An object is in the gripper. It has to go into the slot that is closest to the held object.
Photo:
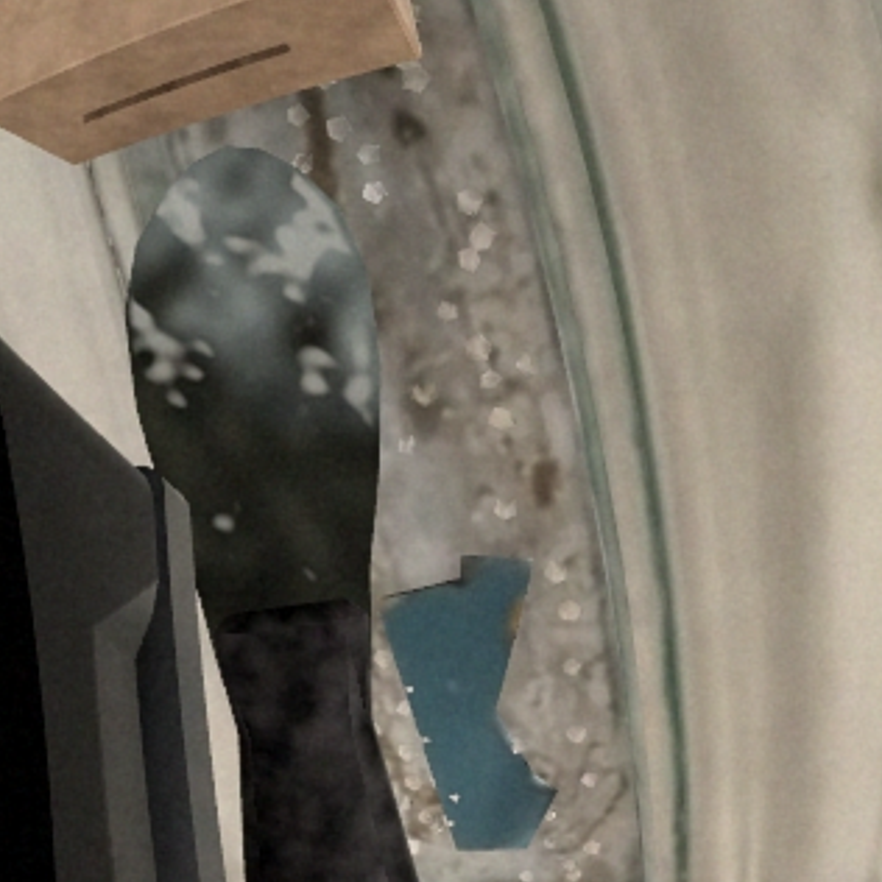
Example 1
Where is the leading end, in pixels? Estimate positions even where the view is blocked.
(227, 146)
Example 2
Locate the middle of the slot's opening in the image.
(176, 84)
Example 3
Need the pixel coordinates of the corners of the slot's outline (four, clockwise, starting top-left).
(72, 118), (285, 42), (292, 51), (82, 124)
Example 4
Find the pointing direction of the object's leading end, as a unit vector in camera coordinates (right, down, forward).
[-0.14, -0.98, 0.14]
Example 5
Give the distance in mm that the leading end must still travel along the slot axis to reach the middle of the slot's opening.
13 mm
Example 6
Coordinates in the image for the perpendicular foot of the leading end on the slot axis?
(182, 145)
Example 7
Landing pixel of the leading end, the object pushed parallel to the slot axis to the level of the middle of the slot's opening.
(220, 86)
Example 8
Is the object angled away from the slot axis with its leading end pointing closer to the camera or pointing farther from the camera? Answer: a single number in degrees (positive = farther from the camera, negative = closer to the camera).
4
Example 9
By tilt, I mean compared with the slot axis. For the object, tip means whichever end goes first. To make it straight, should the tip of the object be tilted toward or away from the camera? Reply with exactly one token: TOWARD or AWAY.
TOWARD
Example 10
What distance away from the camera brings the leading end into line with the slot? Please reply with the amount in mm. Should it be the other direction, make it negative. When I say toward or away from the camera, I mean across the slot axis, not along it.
-3
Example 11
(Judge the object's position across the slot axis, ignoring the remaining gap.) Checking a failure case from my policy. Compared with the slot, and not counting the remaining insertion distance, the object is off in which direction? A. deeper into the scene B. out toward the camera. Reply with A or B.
A
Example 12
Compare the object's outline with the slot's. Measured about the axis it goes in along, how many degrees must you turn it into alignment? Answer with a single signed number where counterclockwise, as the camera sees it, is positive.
+15 degrees
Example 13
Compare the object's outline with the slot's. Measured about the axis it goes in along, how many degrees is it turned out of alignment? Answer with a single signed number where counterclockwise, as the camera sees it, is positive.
-15 degrees
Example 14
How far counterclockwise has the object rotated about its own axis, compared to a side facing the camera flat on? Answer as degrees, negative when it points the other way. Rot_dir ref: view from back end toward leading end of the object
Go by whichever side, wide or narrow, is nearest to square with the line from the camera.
8
